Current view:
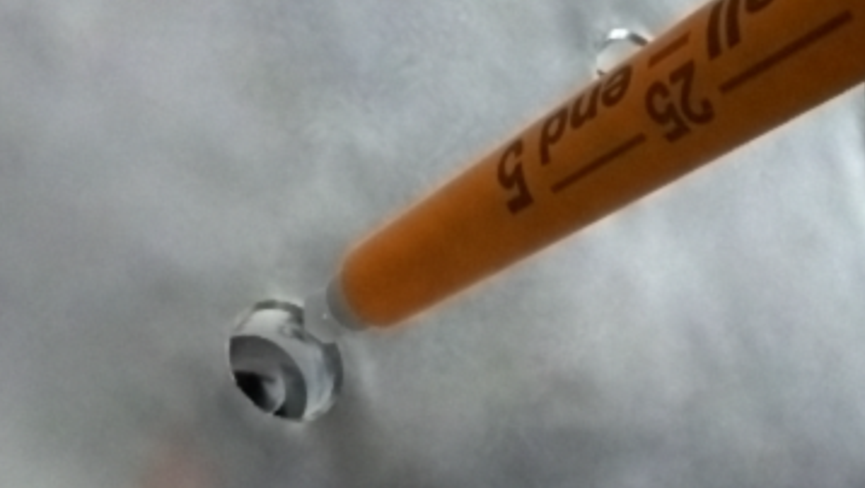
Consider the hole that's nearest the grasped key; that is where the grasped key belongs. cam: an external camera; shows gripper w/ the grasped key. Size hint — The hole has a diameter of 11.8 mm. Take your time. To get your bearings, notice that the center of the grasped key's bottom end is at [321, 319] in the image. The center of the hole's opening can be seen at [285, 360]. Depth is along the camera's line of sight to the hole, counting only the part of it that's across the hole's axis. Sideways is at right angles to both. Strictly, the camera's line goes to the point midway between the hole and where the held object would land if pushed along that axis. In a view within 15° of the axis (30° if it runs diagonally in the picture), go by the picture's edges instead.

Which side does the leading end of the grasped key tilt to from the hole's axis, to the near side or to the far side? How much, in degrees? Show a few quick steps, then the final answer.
If it were straight, the grasped key would be seen about 40° from end-on
It's seen about 30° from end-on
Its rear end leans 40 - 30 = 10° to the near side, so its leading end points to the far side
Answer: 10° to the far side
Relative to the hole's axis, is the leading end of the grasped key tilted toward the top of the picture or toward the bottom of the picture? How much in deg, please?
6° up
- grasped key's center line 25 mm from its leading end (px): [468, 231]
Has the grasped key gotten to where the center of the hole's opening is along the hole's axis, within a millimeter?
no
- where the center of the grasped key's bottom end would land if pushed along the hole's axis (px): [284, 354]
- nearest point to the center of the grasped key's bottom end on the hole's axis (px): [322, 326]
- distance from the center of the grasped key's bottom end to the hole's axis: 0.7 mm
